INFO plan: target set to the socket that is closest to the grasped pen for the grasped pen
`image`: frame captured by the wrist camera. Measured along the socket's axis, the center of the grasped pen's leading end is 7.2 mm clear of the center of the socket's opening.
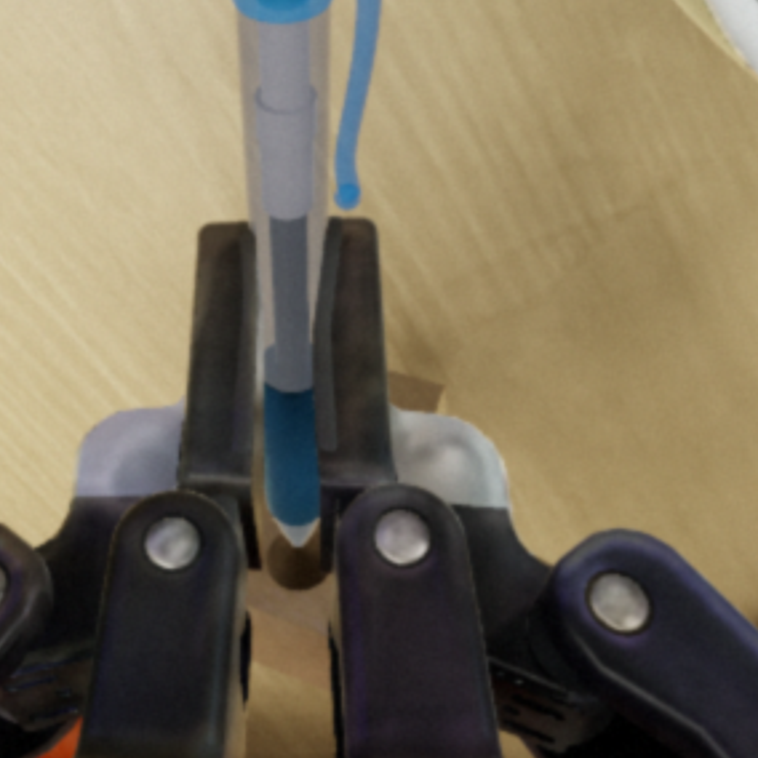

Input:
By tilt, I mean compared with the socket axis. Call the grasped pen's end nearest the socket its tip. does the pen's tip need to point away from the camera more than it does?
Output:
yes
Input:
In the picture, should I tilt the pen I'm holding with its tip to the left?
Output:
No
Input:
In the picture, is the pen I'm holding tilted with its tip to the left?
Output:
Yes
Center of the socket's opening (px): [299, 558]
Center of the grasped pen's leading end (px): [298, 543]
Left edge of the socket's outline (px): [266, 566]
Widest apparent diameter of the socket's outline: 67 px
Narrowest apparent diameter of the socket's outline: 62 px
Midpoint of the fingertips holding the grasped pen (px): [289, 270]
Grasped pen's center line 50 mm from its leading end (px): [293, 376]
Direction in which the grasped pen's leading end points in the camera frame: [0.06, 0.64, 0.77]
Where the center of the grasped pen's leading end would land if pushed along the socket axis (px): [301, 559]
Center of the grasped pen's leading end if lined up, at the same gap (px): [295, 542]
